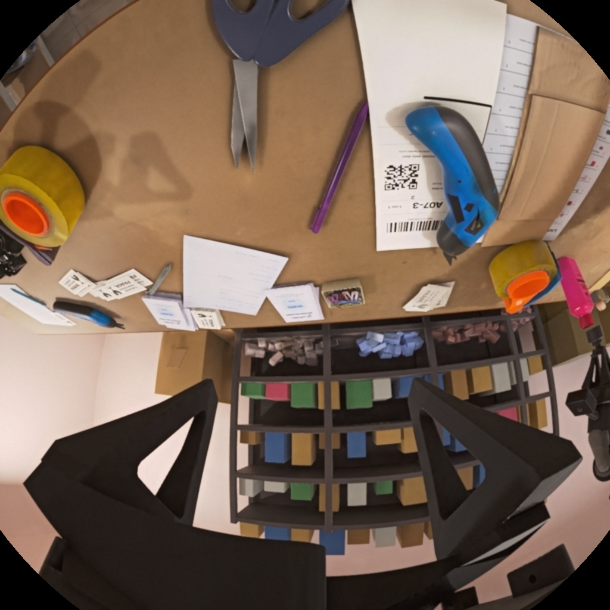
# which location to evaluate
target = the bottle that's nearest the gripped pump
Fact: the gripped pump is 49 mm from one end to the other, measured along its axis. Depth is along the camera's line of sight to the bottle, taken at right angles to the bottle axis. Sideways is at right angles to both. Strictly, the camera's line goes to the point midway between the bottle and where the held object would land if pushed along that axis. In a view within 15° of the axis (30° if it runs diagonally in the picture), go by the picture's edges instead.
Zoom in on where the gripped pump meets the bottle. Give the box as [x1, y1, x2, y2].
[510, 290, 610, 390]
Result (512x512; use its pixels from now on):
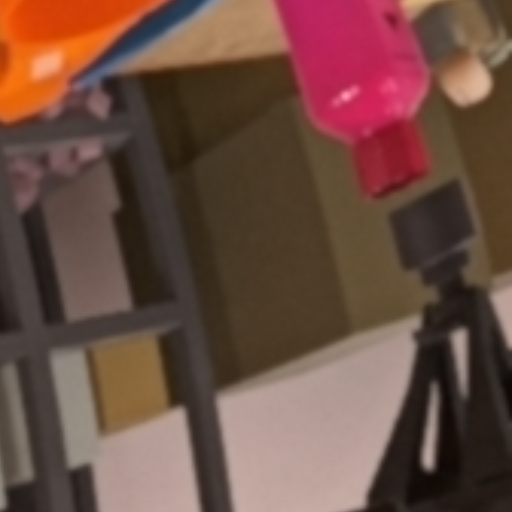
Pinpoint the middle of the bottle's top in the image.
(397, 185)
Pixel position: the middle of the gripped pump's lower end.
(424, 196)
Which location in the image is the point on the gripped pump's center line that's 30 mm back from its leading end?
(447, 276)
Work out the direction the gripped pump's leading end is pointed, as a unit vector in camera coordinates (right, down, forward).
[-0.09, -0.90, 0.42]
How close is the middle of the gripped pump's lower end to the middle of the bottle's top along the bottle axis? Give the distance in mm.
5.6 mm
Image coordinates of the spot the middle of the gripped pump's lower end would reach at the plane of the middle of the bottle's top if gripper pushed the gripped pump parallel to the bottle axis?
(419, 181)
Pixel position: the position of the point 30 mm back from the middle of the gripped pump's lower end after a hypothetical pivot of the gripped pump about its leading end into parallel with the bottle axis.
(444, 278)
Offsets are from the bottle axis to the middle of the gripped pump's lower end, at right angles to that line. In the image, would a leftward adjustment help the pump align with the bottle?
Yes
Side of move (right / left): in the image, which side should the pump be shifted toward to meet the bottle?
Left
